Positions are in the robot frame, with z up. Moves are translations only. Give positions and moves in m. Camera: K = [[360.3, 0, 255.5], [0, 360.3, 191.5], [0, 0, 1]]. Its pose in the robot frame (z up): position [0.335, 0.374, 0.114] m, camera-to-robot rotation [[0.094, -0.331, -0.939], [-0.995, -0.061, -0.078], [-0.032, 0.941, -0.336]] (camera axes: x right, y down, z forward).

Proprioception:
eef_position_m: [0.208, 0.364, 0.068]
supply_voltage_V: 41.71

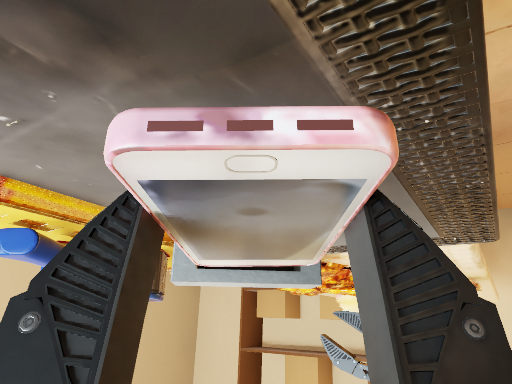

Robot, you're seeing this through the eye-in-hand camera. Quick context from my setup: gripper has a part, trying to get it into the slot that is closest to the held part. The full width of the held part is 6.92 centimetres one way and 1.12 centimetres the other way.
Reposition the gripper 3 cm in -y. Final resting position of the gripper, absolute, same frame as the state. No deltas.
[0.208, 0.334, 0.068]

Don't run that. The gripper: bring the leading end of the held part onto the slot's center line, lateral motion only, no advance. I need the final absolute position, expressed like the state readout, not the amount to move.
[0.208, 0.365, 0.064]
